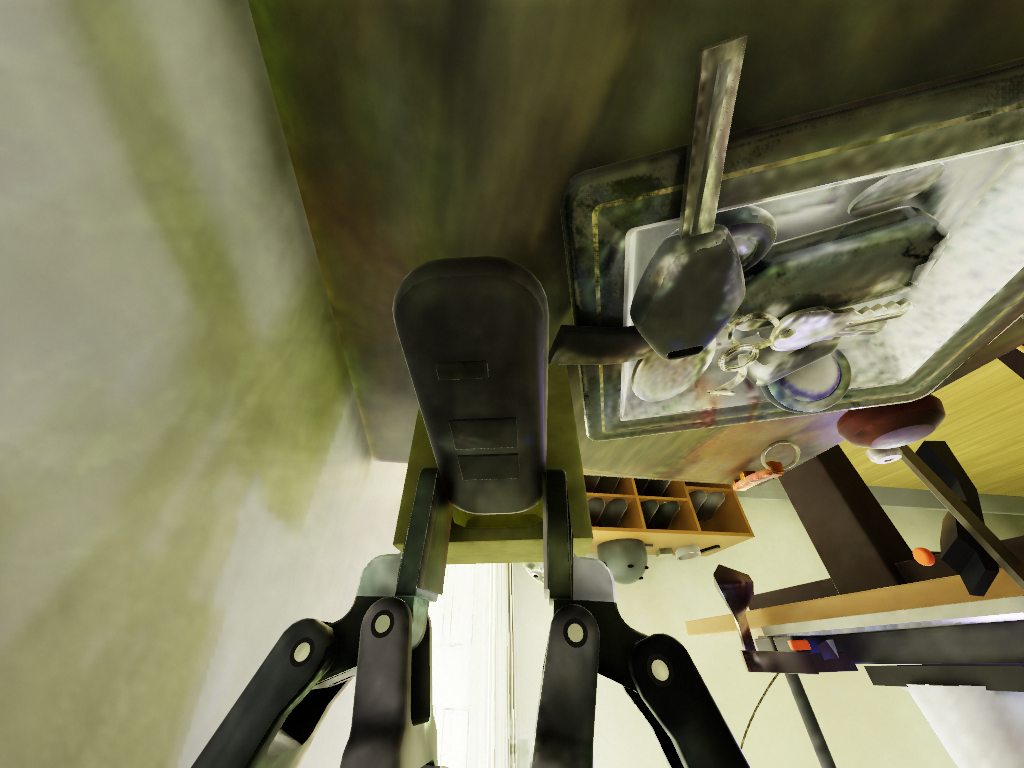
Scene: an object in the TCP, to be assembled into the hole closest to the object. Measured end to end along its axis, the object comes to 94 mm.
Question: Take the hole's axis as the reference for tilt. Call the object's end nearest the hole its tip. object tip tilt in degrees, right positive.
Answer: -3

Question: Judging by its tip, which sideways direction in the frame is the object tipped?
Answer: Left

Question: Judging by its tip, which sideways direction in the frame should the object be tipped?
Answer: Right

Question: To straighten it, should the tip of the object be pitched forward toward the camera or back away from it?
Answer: The tip should be pitched back away from the camera.
